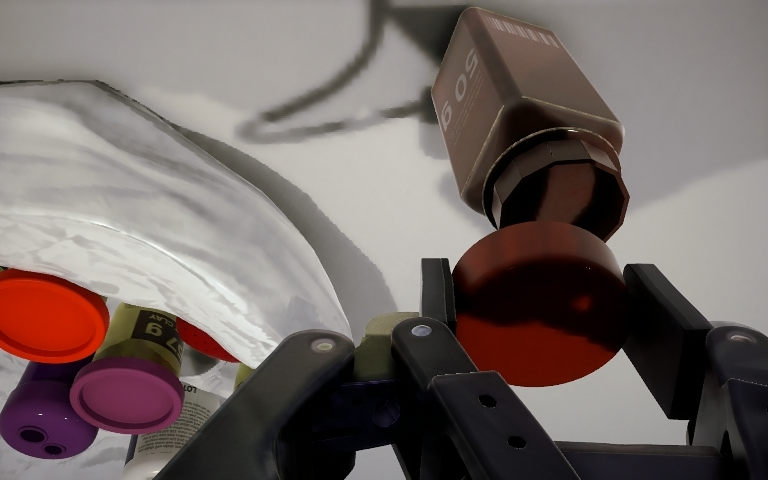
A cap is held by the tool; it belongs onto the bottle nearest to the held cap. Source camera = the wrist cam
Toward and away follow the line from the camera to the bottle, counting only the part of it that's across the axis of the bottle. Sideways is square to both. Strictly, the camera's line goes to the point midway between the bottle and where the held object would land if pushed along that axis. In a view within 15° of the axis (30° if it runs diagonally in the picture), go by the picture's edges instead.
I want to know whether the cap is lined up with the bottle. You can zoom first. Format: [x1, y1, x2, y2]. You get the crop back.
[360, 80, 730, 450]
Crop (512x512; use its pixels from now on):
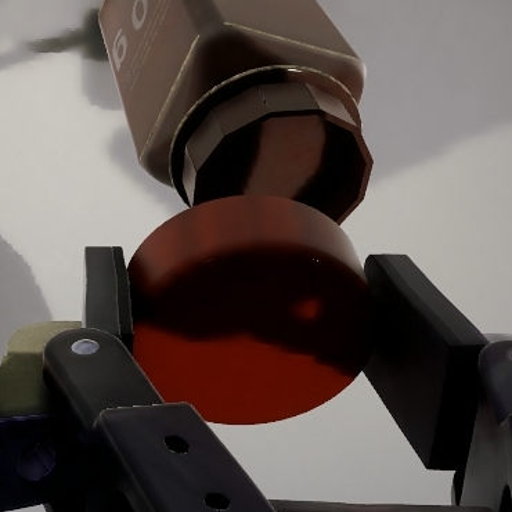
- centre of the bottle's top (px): (281, 186)
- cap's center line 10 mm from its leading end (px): (247, 327)
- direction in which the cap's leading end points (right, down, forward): [0.05, -0.57, 0.82]
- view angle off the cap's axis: 41°
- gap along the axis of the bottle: 26.3 mm
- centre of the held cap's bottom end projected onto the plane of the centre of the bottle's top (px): (207, 205)
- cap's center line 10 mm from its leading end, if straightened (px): (253, 330)
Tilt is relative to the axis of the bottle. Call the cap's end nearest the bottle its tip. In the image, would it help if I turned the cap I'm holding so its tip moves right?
No
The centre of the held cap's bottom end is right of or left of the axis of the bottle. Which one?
left
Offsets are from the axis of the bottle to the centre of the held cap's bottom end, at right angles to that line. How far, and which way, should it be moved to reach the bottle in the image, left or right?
15.4 mm right
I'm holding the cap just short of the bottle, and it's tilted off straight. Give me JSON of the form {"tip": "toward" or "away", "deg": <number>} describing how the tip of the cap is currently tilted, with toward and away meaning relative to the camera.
{"tip": "away", "deg": 7}
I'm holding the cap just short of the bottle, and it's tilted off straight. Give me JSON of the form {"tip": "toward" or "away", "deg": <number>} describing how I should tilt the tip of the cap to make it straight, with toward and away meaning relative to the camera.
{"tip": "toward", "deg": 7}
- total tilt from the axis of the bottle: 8°
